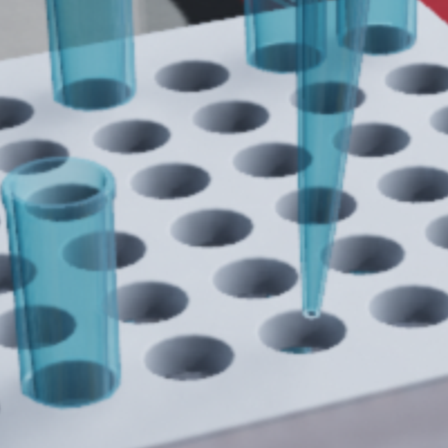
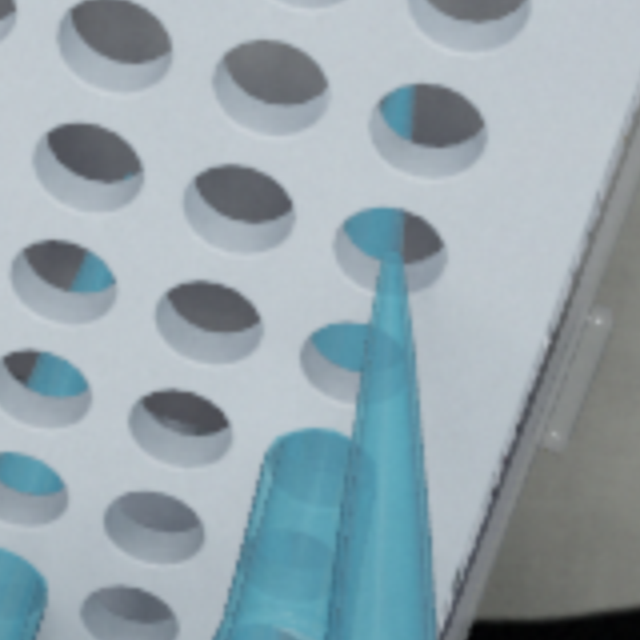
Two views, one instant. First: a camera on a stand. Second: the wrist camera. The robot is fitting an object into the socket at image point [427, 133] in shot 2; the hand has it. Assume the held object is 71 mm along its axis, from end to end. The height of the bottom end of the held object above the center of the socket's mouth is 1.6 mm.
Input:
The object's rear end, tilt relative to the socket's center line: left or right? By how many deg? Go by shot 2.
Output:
6° right
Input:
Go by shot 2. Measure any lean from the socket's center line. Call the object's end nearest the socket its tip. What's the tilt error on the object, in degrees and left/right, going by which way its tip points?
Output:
6° left
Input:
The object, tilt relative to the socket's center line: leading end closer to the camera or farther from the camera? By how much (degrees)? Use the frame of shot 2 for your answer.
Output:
1° farther
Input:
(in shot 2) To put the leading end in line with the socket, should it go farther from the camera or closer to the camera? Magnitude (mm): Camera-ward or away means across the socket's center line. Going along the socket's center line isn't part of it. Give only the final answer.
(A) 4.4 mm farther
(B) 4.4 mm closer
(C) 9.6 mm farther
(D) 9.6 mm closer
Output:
D
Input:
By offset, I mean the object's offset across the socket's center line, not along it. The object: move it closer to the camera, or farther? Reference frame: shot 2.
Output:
Closer
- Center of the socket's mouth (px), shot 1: (411, 305)
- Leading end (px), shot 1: (311, 313)
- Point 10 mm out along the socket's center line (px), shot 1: (411, 204)
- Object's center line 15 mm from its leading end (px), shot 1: (321, 166)
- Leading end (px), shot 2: (392, 259)
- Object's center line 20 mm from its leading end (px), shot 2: (386, 464)
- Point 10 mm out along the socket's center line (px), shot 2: (408, 227)
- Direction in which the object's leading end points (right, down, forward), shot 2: [0.07, -0.57, 0.82]
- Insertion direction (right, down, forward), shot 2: [0.18, -0.57, 0.80]
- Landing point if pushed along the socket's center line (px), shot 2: (395, 245)
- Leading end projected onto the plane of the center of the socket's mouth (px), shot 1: (311, 329)
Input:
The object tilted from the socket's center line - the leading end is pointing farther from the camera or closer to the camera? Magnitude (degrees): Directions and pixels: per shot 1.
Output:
5° farther
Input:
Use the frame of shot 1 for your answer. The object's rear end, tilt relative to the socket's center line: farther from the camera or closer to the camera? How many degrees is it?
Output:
5° closer
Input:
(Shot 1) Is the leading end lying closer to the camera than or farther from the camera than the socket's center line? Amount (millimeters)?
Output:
4.1 mm closer
